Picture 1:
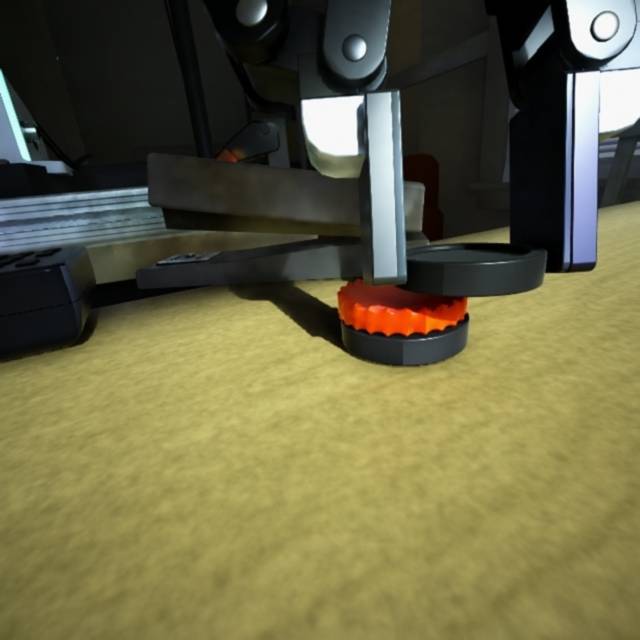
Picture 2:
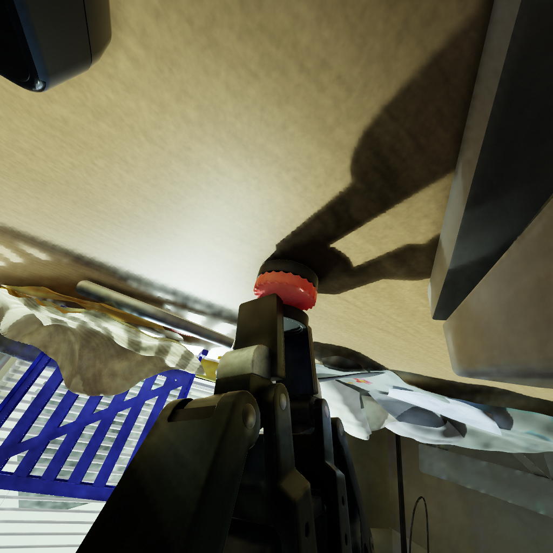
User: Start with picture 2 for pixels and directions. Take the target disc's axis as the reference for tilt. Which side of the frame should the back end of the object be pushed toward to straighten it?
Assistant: Left

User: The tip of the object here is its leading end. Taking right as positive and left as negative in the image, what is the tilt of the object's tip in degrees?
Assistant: -3.9°

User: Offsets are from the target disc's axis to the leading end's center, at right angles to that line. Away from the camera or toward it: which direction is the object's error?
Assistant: Away from the camera.

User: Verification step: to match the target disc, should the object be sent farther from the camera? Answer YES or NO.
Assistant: NO

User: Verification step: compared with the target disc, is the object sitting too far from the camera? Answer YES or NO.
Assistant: YES
